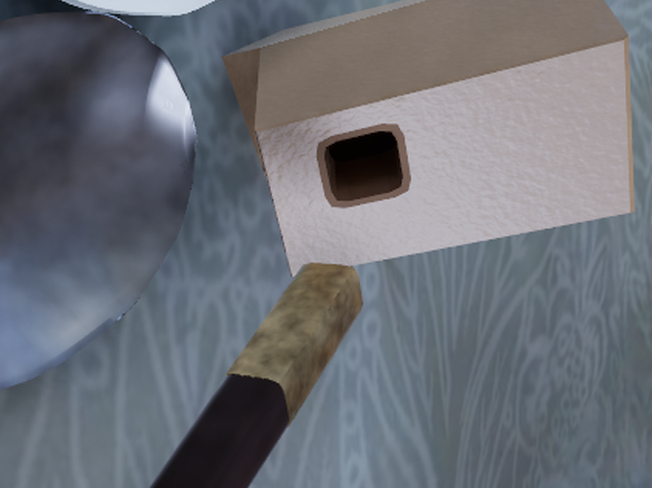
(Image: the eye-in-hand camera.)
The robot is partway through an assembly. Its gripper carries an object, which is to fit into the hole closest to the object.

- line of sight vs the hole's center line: 27°
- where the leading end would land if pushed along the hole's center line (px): [331, 223]
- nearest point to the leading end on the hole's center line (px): [369, 224]

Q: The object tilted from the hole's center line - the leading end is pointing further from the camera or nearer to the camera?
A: nearer

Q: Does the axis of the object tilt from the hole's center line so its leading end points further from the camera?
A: no

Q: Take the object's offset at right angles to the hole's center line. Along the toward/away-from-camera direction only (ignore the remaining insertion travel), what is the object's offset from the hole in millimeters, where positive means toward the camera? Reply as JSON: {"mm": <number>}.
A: {"mm": -7.4}

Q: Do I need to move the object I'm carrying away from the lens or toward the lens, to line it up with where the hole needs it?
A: I need to move it toward the lens.

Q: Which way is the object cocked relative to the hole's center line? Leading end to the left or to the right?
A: right
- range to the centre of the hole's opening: 13.7 cm
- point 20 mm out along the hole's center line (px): [372, 249]

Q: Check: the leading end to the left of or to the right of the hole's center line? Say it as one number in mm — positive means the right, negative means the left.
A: -4.3
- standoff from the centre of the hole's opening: 14.3 mm

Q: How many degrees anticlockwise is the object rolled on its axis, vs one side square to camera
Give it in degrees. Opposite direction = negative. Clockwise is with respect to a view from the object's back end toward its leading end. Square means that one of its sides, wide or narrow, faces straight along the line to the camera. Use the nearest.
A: +33
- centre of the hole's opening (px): [363, 167]
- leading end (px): [335, 282]
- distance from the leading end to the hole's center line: 8.6 mm
